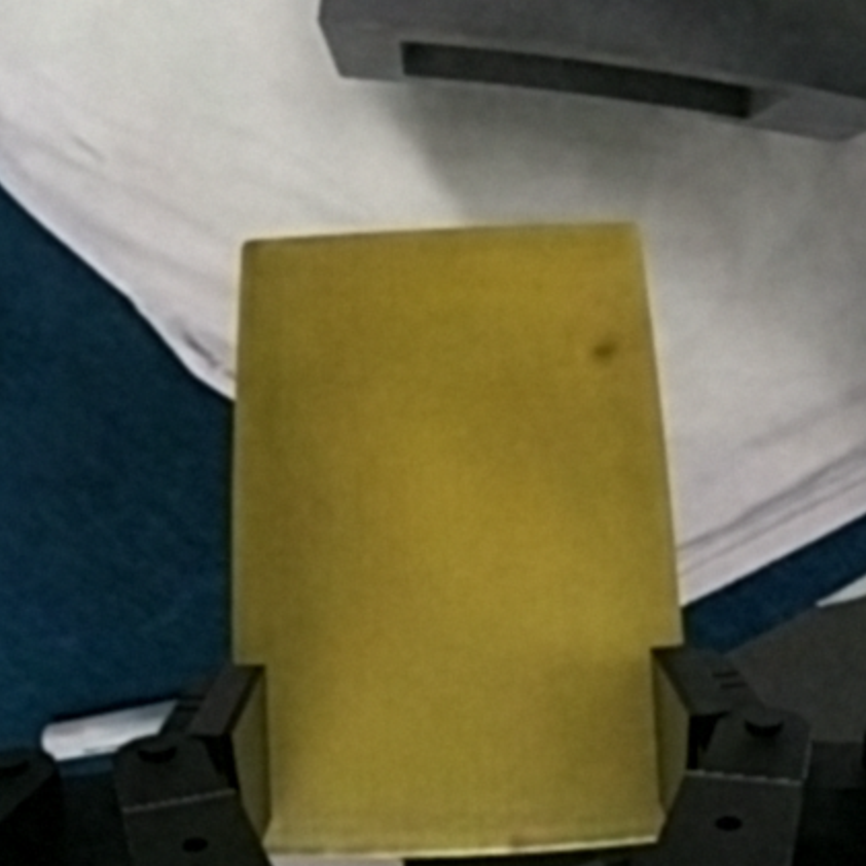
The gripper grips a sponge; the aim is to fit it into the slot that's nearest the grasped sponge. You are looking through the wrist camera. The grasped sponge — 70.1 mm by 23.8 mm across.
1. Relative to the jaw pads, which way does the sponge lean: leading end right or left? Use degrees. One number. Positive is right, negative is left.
0
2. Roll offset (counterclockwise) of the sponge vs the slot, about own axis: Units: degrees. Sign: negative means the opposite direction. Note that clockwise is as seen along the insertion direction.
+3
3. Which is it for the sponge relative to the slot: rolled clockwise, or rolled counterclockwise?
Counterclockwise
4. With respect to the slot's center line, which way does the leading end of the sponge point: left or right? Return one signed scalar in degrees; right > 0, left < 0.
-9
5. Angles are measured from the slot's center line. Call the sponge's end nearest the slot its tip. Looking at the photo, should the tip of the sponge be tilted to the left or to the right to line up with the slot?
To the right.
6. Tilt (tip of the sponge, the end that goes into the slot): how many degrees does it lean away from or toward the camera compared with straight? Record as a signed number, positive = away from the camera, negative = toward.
23°
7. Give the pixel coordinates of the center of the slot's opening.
(591, 79)
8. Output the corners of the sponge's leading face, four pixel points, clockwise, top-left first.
(240, 237), (639, 219), (618, 275), (267, 291)
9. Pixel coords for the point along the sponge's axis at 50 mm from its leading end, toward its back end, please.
(452, 525)
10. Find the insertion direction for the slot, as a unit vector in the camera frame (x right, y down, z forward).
[0.09, -0.99, -0.12]
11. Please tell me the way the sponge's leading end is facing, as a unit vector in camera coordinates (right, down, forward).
[-0.04, -0.96, 0.28]
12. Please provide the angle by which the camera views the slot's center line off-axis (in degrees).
75 deg
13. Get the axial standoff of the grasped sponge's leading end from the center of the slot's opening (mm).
36.6 mm
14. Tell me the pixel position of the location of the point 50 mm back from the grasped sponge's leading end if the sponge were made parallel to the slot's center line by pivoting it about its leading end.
(416, 520)
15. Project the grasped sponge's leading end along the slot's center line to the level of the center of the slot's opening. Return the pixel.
(459, 64)
